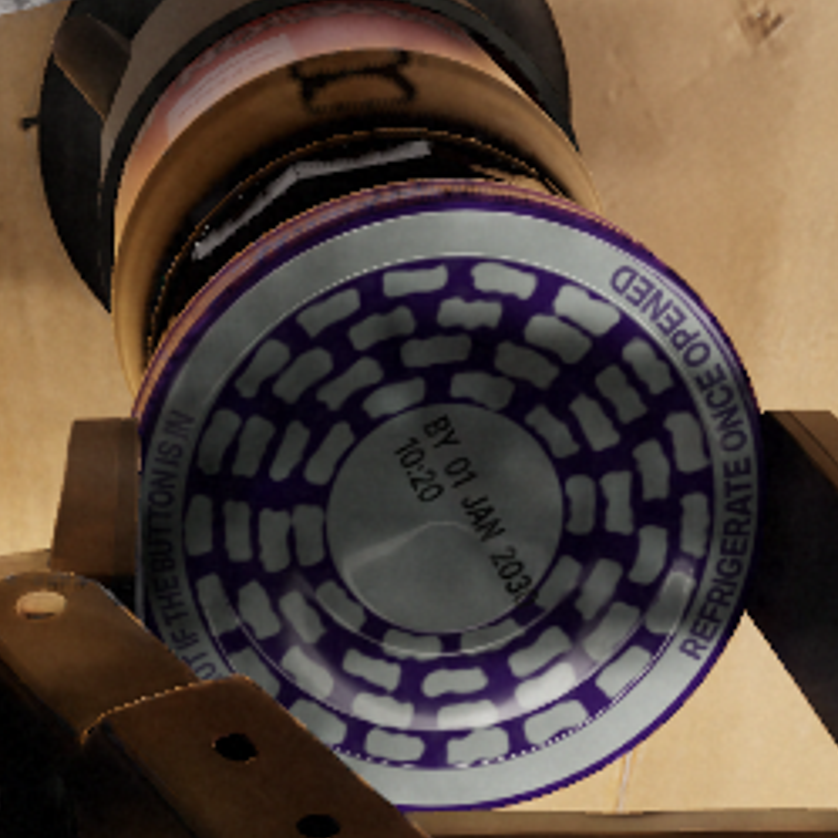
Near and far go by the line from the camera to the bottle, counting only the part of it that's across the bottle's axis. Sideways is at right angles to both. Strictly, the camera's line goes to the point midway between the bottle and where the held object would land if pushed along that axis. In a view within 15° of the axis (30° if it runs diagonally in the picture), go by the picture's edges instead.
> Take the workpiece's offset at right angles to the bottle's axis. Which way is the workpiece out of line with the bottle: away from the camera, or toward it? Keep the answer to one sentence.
It is out of line toward the camera.
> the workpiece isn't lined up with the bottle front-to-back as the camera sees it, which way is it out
forward, toward the camera
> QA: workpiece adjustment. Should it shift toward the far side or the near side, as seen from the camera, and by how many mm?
Far side, 1.5 mm
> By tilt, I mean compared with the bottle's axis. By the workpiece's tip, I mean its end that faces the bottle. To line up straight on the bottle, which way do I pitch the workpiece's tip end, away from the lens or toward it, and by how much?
Toward the lens, 10°
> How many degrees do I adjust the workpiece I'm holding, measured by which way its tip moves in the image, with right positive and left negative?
4°
